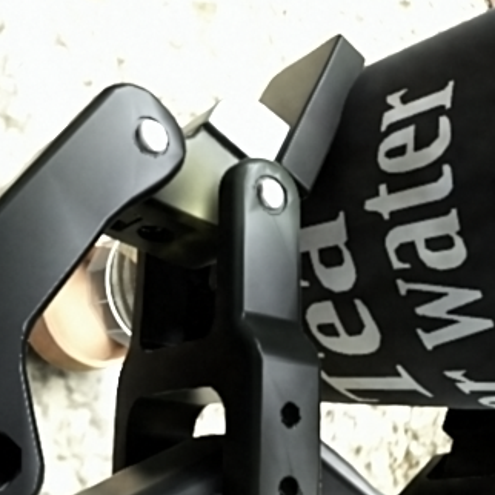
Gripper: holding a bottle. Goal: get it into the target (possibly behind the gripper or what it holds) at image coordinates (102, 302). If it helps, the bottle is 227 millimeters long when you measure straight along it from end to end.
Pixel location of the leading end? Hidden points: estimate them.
(142, 287)
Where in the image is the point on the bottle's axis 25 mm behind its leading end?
(181, 279)
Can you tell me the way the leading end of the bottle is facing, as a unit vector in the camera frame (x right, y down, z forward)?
[-0.47, 0.13, 0.87]
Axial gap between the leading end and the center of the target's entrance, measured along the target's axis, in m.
0.0296 m
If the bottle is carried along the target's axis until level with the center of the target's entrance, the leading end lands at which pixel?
(103, 301)
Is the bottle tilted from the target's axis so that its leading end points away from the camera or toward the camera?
Away
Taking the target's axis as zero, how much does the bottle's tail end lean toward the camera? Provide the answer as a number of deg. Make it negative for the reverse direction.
+3
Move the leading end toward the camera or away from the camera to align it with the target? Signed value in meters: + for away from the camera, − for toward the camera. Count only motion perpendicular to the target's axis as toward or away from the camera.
-0.0007
